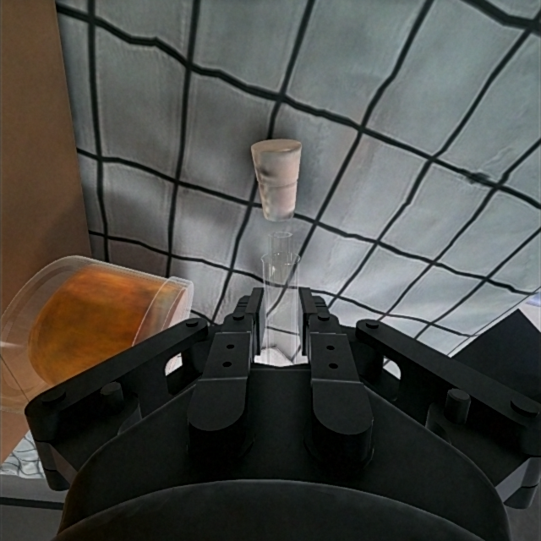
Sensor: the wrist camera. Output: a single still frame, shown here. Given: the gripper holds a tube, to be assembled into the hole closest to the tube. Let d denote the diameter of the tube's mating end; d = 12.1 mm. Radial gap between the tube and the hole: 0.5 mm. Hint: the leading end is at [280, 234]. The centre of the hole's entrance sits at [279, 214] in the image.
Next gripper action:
Tilt the tube's rear end 17 degrees away from the viewer, pivoting on its leading end. Then slide it straight in.
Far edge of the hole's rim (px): [278, 208]
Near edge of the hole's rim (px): [279, 221]
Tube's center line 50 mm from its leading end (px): [281, 318]
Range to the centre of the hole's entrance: 13.5 cm
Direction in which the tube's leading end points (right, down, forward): [-0.03, -0.93, -0.36]
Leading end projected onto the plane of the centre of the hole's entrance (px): [279, 214]
